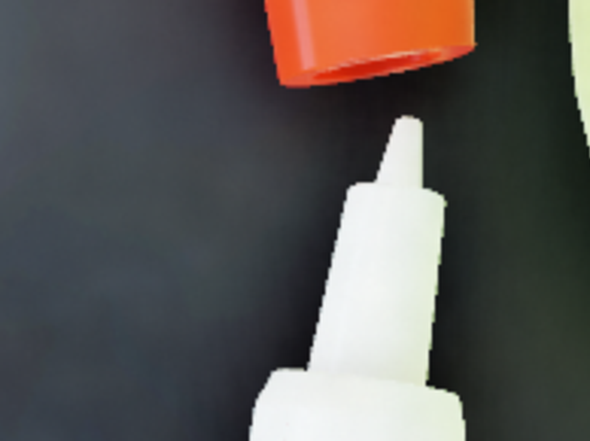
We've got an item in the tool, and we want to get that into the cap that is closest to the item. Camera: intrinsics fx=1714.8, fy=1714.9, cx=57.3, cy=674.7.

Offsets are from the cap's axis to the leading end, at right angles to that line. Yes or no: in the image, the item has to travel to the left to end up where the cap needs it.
Yes

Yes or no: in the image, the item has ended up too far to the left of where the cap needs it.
No

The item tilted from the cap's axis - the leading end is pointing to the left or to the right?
Right

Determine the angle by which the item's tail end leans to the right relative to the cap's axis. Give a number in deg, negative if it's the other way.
-16

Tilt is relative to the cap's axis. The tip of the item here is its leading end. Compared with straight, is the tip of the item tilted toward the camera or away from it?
The tip is tilted 9° away from the camera.

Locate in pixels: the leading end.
x=409, y=118

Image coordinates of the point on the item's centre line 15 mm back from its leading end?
x=379, y=299

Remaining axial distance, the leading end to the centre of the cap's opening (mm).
5 mm

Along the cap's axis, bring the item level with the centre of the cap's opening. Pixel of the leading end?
x=402, y=61
